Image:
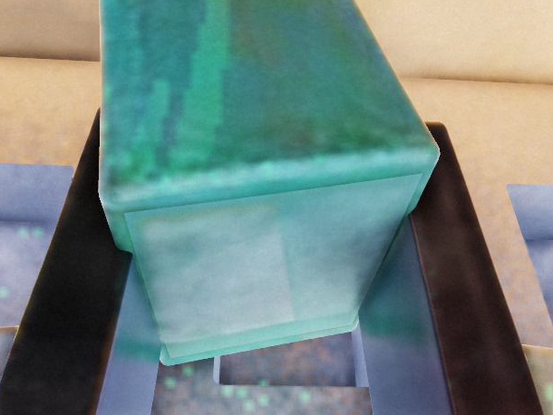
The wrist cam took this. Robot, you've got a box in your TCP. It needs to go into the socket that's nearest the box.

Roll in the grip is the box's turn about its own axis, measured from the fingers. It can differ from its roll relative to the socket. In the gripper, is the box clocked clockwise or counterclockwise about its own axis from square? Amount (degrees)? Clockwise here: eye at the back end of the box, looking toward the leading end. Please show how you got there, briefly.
Across its leading end, its midline runs from (150, 243) to (318, 218)
Square in the fingers, that would run from (151, 228) to (320, 233)
So it's rolled about 12° counterclockwise
Answer: 12 degrees counterclockwise
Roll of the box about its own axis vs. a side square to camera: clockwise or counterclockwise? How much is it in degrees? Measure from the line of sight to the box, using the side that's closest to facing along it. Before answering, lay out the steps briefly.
Across its leading end, its midline runs from (150, 243) to (318, 218)
Square to the camera, that would run from (151, 231) to (320, 230)
So it's rolled about 9° counterclockwise
Answer: 9 degrees counterclockwise
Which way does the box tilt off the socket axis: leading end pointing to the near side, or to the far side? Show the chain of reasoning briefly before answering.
Leading end at (236, 230)
30 mm back along its center line: (236, 83)
If it were straight, that would be at (237, 95)
The difference has a component of 12.9 px to the far side
At about 6.27 px/mm, that's 12.9 / 6.27 = 2.1 mm
Its back end leans asin(2.1 / 30) = 4° that way, so its leading end points to the near side
Answer: near side
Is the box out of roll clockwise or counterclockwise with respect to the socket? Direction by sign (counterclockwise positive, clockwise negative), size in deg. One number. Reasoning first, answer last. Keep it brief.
Across its leading end, its midline runs from (150, 243) to (318, 218)
Matched to the socket, that would run from (151, 228) to (320, 233)
So it's rolled about 12° counterclockwise
Answer: 12
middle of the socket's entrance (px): (297, 266)
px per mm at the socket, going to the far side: 4.9
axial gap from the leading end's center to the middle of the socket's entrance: 11.8 mm
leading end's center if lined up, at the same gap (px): (305, 234)
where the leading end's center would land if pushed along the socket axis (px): (236, 263)
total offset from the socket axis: 11.3 mm
